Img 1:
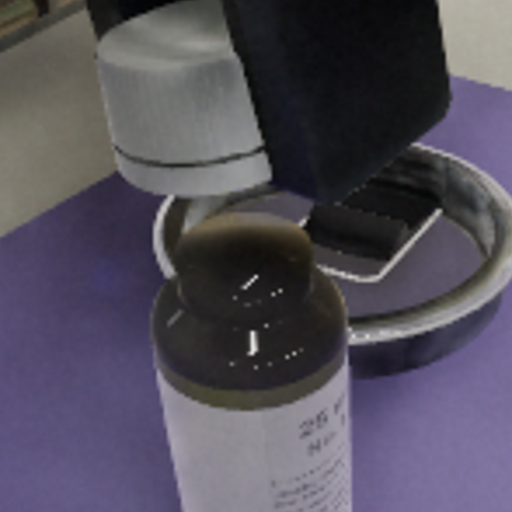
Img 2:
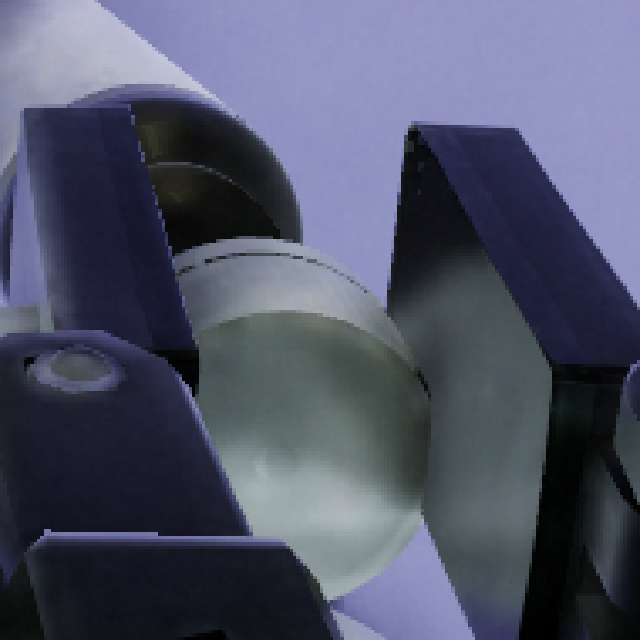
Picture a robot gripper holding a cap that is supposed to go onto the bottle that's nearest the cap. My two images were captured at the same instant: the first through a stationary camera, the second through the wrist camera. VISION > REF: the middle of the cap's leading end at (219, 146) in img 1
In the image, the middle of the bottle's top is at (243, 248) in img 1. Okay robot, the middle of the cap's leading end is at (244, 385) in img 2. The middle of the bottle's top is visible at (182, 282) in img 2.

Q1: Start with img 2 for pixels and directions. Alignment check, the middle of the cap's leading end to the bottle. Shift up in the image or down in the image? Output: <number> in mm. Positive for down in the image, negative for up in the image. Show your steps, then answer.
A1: Leading end at (244, 385), bottle at (182, 282)
Gap along the axis ≈ 14.7 mm
Pushed straight on, it lands at (190, 322)
Its miss has a component of 40.0 px down in the image
Scale that way ≈ 13.01 px/mm
Offset = 40.0 / 13.01 = 3.1 mm
Answer: -3.1
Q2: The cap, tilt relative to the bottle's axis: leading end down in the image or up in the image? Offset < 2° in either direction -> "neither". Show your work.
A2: Leading end at (244, 385)
10 mm back along its center line: (268, 443)
If it were straight, that would be at (285, 434)
The difference has a component of 8.8 px down in the image
At about 14.68 px/mm, that's 8.8 / 14.68 = 0.6 mm
Its tail end leans asin(0.6 / 10) = 3° that way, so its leading end points up in the image
Answer: up
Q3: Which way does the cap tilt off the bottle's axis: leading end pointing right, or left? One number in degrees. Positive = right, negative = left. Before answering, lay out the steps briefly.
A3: Leading end at (244, 385)
10 mm back along its center line: (268, 443)
If it were straight, that would be at (285, 434)
The difference has a component of 15.7 px left
At about 15.16 px/mm, that's 15.7 / 15.16 = 1.0 mm
Its tail end leans asin(1.0 / 10) = 6° that way, so its leading end points right
Answer: 6
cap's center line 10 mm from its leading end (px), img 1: (202, 58)
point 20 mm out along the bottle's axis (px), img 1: (233, 89)
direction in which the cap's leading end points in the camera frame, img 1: [0.05, 0.89, 0.45]
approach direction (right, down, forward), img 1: [-0.07, 0.89, 0.46]
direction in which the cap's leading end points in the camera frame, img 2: [0.01, -0.29, 0.96]
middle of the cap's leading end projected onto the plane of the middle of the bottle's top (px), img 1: (228, 262)
